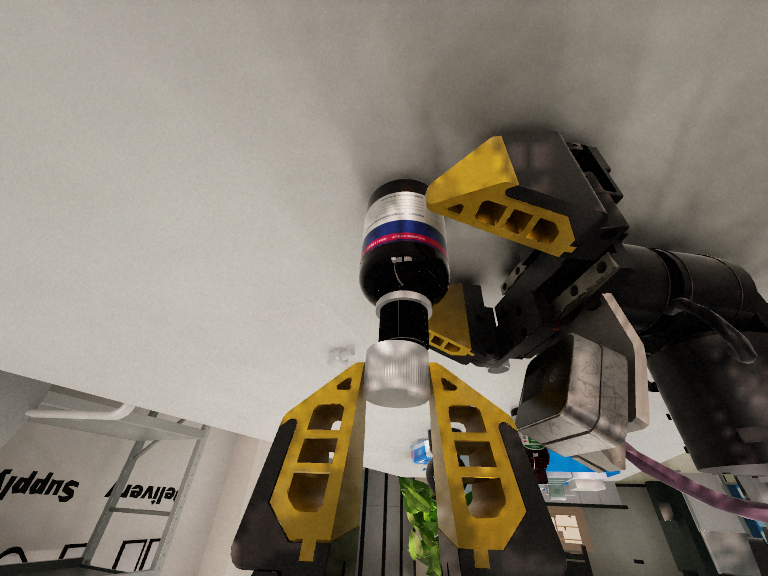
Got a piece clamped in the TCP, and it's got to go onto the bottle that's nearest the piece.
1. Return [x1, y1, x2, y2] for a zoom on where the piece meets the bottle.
[360, 310, 490, 440]
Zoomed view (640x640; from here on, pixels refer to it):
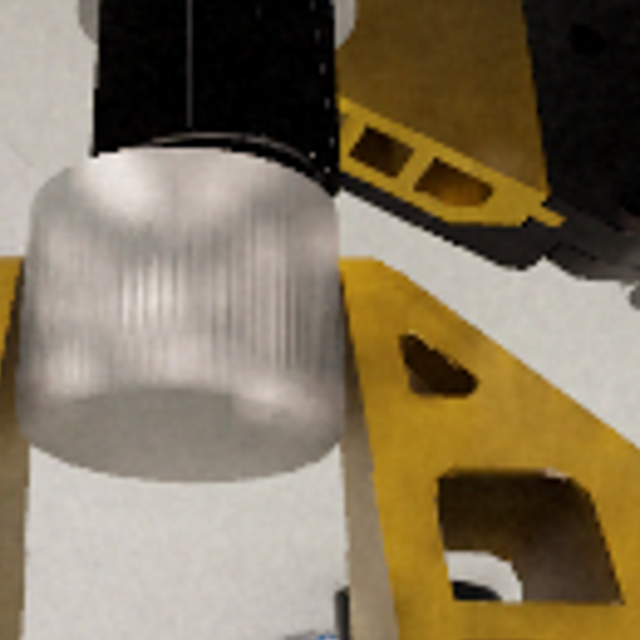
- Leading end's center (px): (183, 217)
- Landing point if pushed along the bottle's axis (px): (184, 170)
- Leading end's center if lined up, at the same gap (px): (214, 228)
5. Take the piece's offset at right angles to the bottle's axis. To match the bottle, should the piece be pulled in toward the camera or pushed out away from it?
Pushed out
